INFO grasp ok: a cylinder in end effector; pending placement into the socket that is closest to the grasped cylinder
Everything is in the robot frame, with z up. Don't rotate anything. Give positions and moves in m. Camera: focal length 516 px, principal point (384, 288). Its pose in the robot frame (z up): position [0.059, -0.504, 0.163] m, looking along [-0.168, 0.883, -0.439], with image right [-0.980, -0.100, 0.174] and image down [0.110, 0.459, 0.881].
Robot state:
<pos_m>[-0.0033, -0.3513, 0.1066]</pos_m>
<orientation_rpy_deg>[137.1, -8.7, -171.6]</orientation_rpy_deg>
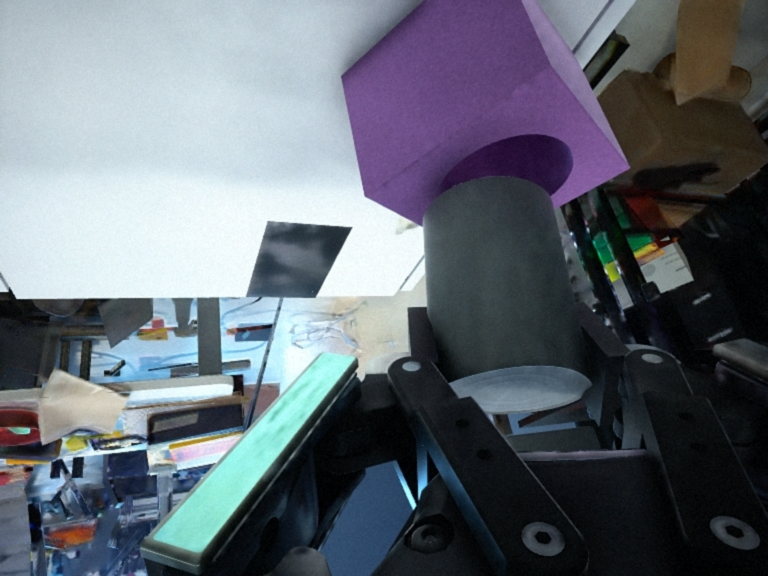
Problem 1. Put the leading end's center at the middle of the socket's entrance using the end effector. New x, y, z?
[-0.0123, -0.3543, 0.0951]
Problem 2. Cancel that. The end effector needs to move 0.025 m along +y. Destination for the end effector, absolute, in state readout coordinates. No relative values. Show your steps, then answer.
Now at [-0.0033, -0.3513, 0.1066]
Move by [0.0000, 0.0250, 0.0000]
x: -0.0033 + 0.0000 = -0.0033
y: -0.3513 + 0.0250 = -0.3263
z: 0.1066 + 0.0000 = 0.1066
Final answer: [-0.0033, -0.3263, 0.1066]
